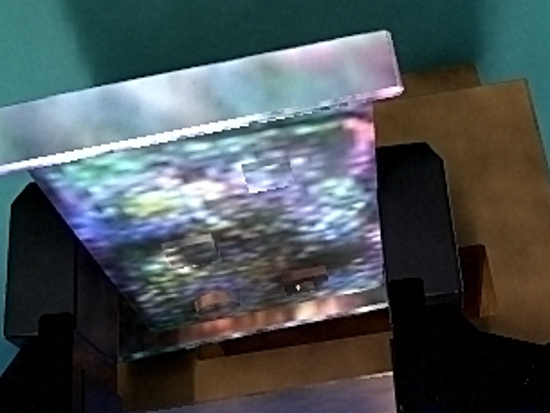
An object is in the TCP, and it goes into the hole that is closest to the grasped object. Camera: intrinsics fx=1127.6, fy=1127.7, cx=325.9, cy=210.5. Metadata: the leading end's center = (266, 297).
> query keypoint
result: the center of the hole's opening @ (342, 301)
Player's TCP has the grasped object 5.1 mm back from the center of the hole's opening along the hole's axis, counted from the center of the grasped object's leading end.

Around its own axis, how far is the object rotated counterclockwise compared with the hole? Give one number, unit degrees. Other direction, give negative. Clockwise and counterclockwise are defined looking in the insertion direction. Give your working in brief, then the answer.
Across its leading end, its midline runs from (116, 327) to (415, 267)
Matched to the hole, that would run from (116, 319) to (417, 274)
So it's rolled about 3° counterclockwise
So: +3

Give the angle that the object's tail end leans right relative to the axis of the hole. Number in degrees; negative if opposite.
0

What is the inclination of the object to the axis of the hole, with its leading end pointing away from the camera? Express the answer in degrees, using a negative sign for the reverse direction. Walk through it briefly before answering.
If it were straight, the object would be seen about 23° from end-on
It's seen about 19° from end-on
Its tail end leans 23 - 19 = 4° toward the camera, so its leading end points away from the camera
So: +4

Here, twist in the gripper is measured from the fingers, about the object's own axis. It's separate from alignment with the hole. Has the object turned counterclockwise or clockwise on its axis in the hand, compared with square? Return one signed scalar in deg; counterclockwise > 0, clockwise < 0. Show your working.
Across its leading end, its midline runs from (116, 327) to (415, 267)
Square in the fingers, that would run from (115, 311) to (418, 283)
So it's rolled about 7° counterclockwise
So: +7
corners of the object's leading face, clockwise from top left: (112, 292), (408, 233), (424, 302), (121, 363)
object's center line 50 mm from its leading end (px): (212, 156)
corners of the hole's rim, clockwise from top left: (190, 289), (484, 243), (499, 314), (196, 361)
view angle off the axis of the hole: 22 deg
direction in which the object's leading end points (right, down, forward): [0.07, 0.37, 0.93]
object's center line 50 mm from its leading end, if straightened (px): (201, 127)
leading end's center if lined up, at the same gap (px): (339, 289)
